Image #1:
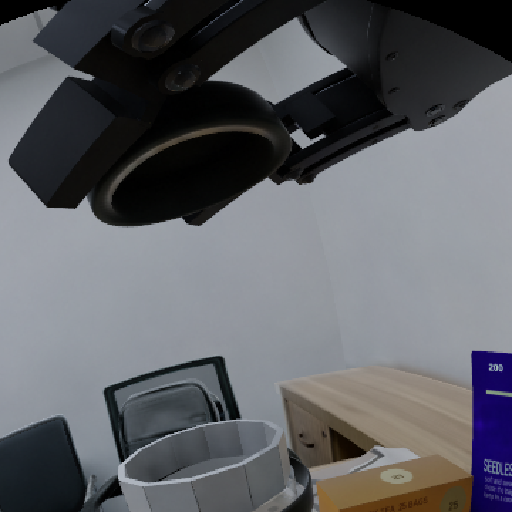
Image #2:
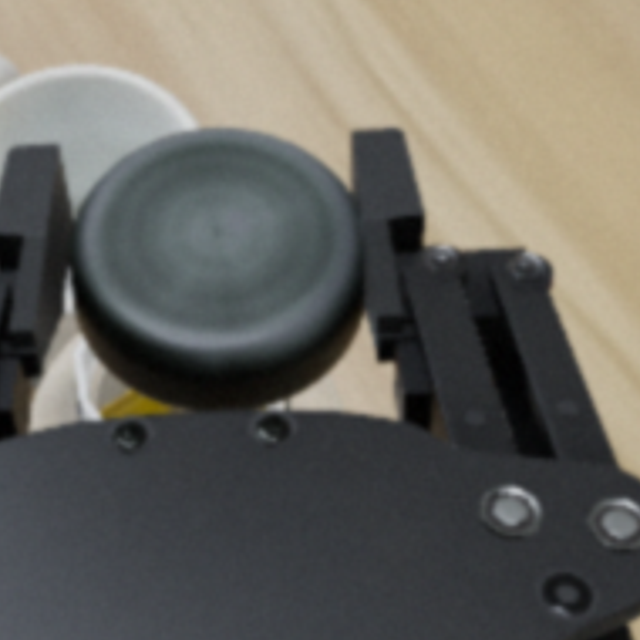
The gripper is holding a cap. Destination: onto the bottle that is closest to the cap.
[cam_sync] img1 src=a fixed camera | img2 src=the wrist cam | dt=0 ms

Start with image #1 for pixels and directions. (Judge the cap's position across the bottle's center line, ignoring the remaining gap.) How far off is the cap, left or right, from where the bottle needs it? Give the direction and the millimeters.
12.7 mm right

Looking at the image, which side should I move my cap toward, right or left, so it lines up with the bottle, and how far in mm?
Left, 12.7 mm

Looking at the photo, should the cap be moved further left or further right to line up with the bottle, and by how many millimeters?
Further left, 12.7 mm

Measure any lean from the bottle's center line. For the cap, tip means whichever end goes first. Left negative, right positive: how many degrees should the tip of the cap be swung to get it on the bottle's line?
-8.6°

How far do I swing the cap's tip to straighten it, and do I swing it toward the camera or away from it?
4.9°, away from the camera

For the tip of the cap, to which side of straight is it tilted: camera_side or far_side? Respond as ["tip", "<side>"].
["tip", "camera_side"]

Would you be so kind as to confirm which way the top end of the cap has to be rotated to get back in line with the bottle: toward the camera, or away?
Toward

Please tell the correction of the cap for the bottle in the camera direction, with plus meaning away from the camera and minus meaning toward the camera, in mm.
-4.4 mm
